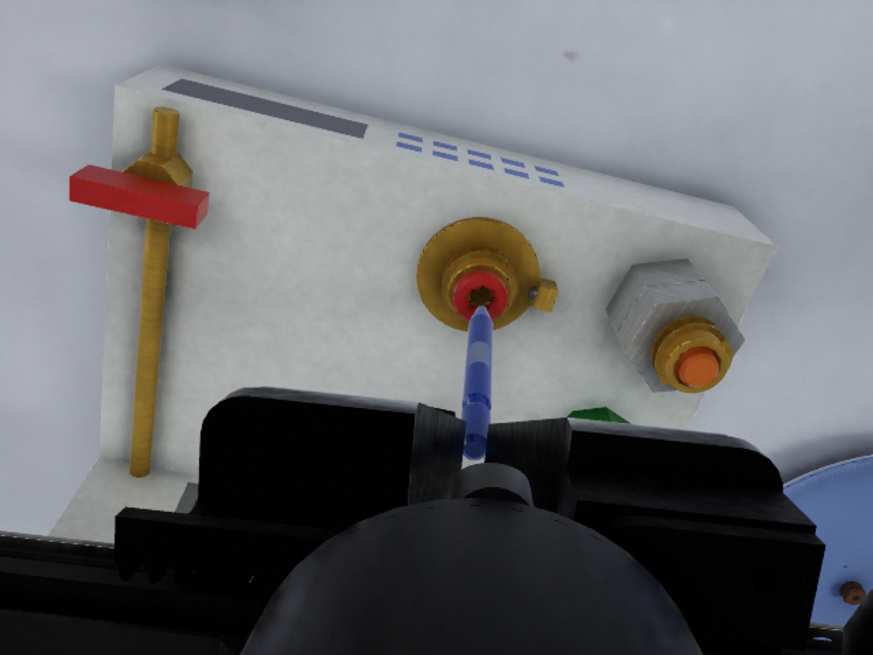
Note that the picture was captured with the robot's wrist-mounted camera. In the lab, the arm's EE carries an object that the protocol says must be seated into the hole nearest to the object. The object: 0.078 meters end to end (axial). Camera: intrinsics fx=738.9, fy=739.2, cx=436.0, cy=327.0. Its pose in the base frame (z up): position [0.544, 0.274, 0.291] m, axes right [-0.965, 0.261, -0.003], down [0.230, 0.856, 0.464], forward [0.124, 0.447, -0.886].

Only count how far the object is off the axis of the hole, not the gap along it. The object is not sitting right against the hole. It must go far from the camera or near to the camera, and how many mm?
Near to the camera, by 2.4 mm.

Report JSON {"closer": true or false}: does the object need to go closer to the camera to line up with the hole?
{"closer": true}

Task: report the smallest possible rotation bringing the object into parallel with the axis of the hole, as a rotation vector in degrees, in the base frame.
[-1, -4, 0]

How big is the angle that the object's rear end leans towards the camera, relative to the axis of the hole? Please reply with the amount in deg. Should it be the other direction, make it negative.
1

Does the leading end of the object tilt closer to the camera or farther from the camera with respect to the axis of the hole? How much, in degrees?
1° farther

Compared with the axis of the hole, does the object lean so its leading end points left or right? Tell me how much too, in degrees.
4° right

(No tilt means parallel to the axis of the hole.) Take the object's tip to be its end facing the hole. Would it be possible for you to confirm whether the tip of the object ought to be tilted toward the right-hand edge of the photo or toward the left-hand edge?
It ought to be tilted toward the left-hand edge.

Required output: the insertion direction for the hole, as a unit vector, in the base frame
[0.00, 0.00, -1.00]

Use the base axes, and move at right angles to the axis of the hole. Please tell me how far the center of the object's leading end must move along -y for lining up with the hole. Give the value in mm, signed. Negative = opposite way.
2.4
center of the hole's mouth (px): (480,300)
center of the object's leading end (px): (481,310)
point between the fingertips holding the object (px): (473,437)
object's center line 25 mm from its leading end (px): (479,346)
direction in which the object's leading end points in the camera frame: [0.08, -0.46, 0.89]
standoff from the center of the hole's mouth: 2.3 mm
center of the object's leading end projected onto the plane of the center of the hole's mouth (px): (481,307)
